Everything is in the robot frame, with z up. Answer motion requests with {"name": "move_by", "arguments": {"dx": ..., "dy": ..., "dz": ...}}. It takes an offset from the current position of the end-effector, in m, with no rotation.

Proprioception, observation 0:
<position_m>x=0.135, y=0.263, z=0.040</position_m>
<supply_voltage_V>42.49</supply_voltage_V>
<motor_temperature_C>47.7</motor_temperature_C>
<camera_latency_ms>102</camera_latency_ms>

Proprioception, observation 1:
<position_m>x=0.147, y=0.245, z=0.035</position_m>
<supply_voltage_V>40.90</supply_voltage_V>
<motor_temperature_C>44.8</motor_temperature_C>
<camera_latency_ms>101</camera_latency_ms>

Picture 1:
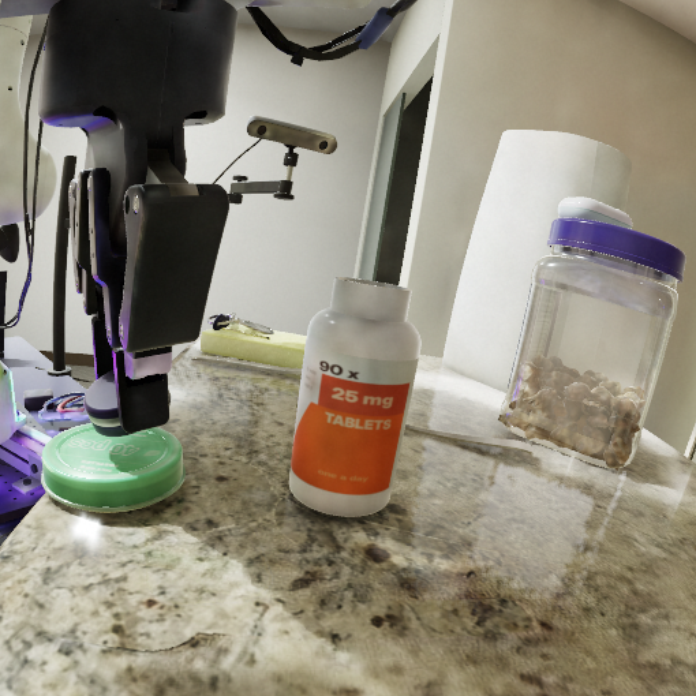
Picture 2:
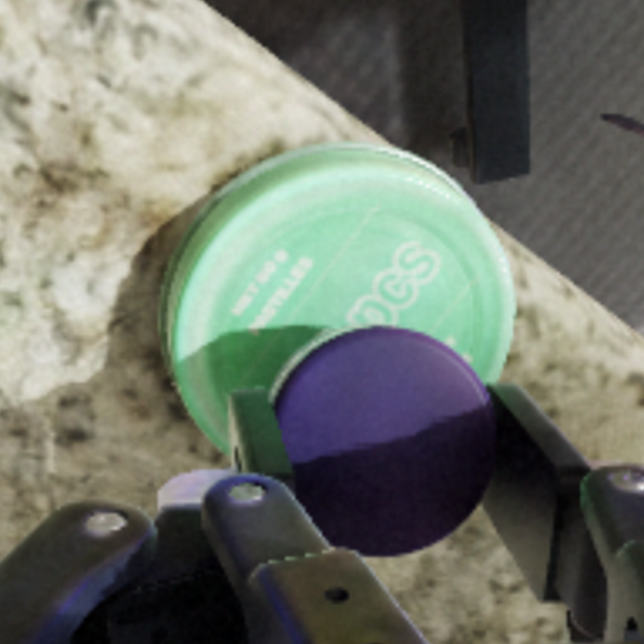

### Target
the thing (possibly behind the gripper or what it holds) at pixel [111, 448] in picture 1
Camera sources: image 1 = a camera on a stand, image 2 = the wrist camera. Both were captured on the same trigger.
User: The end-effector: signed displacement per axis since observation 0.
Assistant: x=0.012, y=-0.018, z=-0.005
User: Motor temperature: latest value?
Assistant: 44.8 C
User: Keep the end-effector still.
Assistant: {"name": "move_by", "arguments": {"dx": 0.000, "dy": 0.000, "dz": 0.000}}
